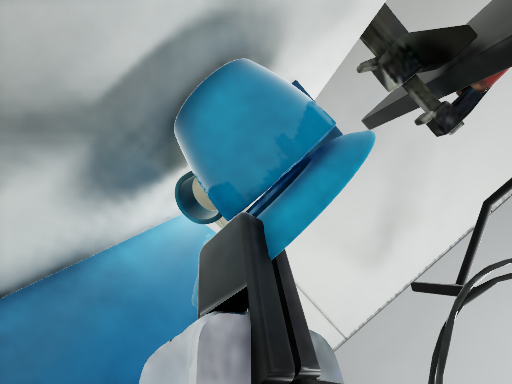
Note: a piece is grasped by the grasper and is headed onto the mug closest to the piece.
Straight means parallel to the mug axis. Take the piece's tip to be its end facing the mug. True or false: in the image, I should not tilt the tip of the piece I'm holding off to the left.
True
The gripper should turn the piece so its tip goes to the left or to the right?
So the tip goes to the right.
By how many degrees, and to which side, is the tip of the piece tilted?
2° to the left
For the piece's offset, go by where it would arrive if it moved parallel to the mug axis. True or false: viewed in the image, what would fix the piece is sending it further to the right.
True
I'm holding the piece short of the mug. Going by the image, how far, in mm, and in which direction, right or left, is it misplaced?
12.3 mm, left
